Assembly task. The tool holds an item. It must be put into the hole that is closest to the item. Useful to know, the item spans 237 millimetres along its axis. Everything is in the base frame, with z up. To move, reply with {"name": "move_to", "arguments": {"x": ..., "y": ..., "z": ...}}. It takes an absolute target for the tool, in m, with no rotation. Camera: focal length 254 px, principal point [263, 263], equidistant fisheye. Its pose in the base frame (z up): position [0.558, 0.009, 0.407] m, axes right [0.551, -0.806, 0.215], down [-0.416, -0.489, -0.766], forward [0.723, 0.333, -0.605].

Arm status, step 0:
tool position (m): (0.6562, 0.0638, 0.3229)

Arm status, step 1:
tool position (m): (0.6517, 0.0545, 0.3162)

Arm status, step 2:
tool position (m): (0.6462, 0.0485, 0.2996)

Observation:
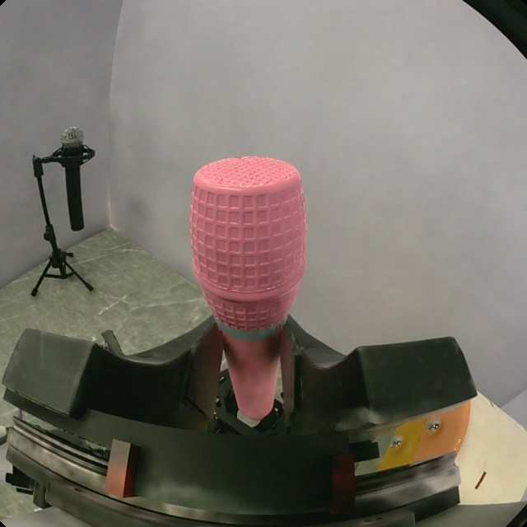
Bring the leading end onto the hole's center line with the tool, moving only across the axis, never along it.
{"name": "move_to", "arguments": {"x": 0.6505, "y": 0.0543, "z": 0.2996}}

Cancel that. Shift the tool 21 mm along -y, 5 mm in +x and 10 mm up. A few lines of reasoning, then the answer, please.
Now at (0.6462, 0.0485, 0.2996)
Move by (0.0050, -0.0210, 0.0100)
x: 0.6462 + 0.0050 = 0.6512
y: 0.0485 - 0.0210 = 0.0275
z: 0.2996 + 0.0100 = 0.3096
Final answer: {"name": "move_to", "arguments": {"x": 0.6512, "y": 0.0275, "z": 0.3096}}
